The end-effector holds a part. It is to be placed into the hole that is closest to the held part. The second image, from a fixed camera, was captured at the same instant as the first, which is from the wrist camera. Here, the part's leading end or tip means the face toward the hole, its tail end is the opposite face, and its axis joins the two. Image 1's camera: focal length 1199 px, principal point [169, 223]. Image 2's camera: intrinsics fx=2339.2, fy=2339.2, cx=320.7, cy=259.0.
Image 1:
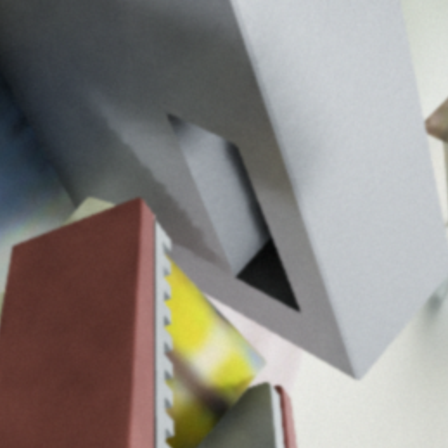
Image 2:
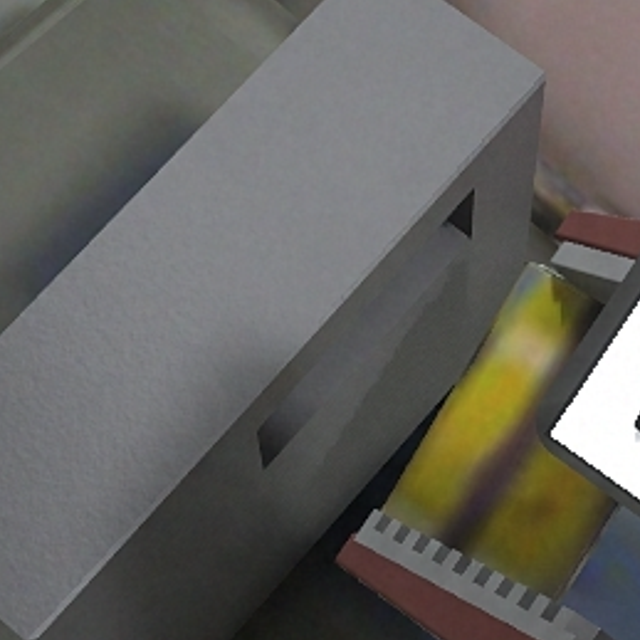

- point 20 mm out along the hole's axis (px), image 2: [504, 432]
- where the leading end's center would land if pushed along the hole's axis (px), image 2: [371, 326]
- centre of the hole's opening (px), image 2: [368, 329]
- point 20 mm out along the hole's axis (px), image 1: [147, 314]
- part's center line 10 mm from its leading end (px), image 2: [532, 438]
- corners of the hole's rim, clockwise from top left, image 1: [165, 112], [240, 146], [301, 313], [234, 277]
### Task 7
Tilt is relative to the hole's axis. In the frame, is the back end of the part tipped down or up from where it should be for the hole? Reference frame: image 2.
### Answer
up
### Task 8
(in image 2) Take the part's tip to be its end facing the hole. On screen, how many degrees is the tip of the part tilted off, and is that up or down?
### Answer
6°, down
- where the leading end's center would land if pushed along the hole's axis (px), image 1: [238, 220]
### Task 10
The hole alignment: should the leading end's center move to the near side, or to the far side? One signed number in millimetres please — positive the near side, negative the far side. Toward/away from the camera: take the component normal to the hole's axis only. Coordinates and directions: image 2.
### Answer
+0.1
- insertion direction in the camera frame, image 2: [-0.76, -0.58, 0.29]
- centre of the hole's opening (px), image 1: [237, 218]
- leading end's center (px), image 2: [457, 392]
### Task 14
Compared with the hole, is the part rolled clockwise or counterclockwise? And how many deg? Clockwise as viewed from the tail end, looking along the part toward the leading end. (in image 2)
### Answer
24° counterclockwise
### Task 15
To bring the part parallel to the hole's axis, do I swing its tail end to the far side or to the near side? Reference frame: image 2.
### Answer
near side
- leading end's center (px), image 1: [181, 280]
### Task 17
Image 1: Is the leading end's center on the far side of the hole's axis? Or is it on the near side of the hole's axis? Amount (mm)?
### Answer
0.3 mm to the far side
